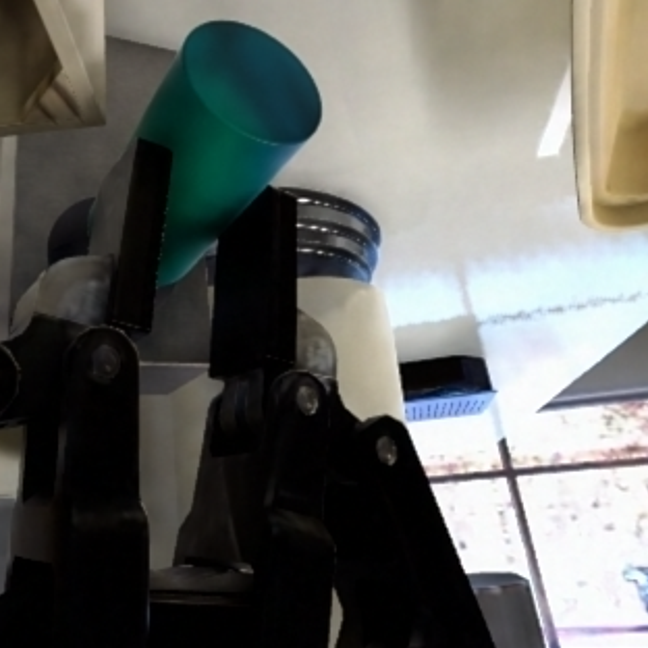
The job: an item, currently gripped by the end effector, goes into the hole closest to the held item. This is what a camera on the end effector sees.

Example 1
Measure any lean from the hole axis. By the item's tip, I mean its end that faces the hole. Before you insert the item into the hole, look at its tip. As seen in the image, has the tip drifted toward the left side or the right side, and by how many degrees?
The left side, 2 degrees

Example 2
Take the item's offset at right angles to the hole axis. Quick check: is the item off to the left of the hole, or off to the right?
It's off to the right.

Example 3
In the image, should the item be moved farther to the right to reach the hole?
No

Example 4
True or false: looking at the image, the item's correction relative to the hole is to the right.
False

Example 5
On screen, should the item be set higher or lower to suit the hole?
lower

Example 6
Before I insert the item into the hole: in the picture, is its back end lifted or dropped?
Lifted

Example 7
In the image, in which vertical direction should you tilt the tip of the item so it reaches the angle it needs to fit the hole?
Up

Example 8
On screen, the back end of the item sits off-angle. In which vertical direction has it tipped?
Up
